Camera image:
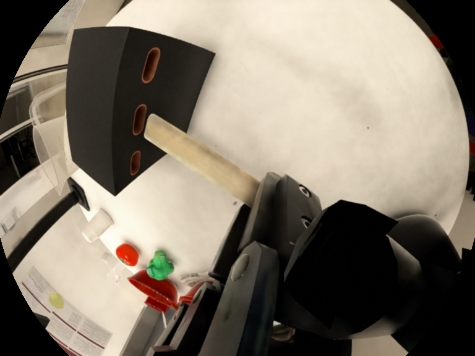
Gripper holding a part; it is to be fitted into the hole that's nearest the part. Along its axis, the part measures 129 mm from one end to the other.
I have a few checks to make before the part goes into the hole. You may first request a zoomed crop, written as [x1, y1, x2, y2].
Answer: [110, 80, 260, 230]
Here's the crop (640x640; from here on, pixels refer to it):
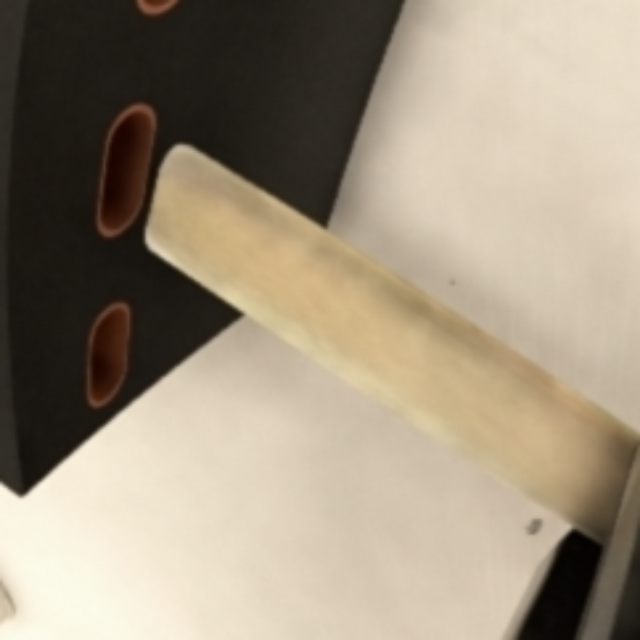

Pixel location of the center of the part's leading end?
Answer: [162, 194]

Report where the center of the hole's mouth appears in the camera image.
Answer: [126, 171]

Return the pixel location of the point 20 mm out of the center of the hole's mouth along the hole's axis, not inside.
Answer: [258, 236]

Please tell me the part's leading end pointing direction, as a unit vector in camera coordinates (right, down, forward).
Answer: [-0.84, -0.54, -0.05]

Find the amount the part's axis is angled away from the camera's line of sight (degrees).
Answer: 57.5

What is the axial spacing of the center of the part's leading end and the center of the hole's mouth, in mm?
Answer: 8.7

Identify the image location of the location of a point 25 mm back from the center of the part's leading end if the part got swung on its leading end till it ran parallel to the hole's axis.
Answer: [355, 289]

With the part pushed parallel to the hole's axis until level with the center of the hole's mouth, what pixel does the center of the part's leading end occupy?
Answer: [107, 167]

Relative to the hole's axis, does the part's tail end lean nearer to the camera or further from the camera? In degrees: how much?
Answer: 0.0 deg

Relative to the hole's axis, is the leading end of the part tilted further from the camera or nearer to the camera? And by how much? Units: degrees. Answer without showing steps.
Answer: 0.0 deg

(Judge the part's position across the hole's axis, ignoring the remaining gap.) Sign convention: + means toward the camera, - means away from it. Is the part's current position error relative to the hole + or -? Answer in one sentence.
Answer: The error is +.

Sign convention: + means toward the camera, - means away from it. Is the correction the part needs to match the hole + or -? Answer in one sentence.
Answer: The correction is -.

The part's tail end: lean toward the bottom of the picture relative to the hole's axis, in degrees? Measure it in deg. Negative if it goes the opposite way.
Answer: +5.9

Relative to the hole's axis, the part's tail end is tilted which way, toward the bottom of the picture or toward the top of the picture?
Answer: Down
